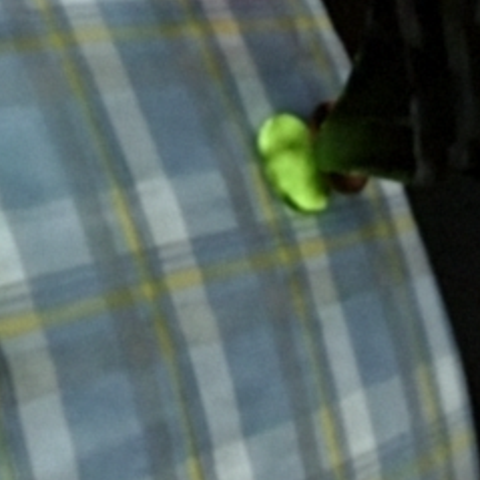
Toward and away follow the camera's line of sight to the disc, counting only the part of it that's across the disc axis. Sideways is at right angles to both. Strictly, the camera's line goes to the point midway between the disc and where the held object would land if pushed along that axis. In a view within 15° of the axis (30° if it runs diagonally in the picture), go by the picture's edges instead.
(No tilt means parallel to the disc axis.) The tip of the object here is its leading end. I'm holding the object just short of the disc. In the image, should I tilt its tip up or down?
Down

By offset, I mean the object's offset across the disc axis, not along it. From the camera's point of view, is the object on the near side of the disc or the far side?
The far side.

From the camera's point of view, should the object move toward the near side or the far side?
Toward the near side.
